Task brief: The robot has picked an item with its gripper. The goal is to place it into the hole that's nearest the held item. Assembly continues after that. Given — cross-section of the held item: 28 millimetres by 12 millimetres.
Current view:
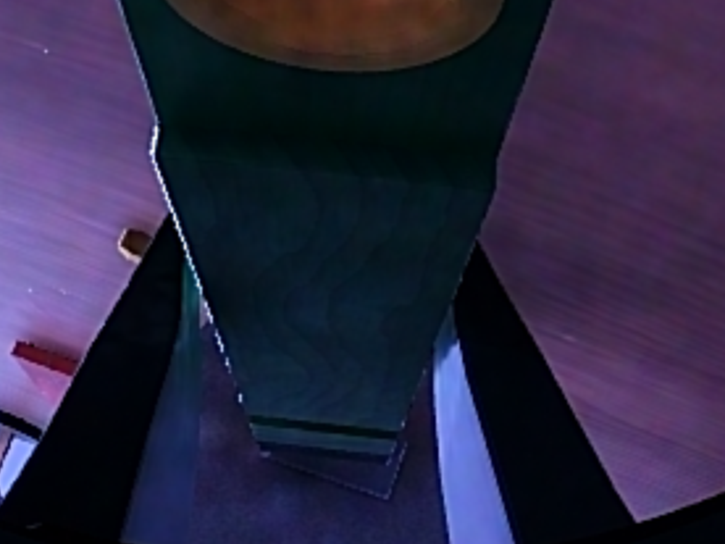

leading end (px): (326, 430)
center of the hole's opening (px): (333, 449)
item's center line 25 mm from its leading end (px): (326, 407)
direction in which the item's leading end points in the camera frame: [0.03, 0.19, 0.98]
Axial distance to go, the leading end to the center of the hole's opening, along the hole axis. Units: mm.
Hard to tell from nearly end-on: about 0 to 15 mm. A side view would settle it.
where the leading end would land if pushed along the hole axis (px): (326, 432)
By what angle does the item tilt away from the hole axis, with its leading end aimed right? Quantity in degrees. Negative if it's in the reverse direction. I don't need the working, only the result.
0
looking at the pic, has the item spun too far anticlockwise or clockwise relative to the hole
anticlockwise
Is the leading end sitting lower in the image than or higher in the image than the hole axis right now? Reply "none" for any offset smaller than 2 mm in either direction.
higher
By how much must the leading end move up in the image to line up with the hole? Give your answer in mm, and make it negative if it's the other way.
-3.8
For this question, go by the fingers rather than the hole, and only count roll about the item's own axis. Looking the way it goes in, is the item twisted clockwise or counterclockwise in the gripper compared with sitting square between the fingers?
It's twisted clockwise in the gripper.
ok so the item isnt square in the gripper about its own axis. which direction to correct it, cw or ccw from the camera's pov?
ccw
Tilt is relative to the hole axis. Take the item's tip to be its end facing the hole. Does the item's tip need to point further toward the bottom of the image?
Yes
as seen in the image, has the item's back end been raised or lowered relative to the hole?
it's been lowered.
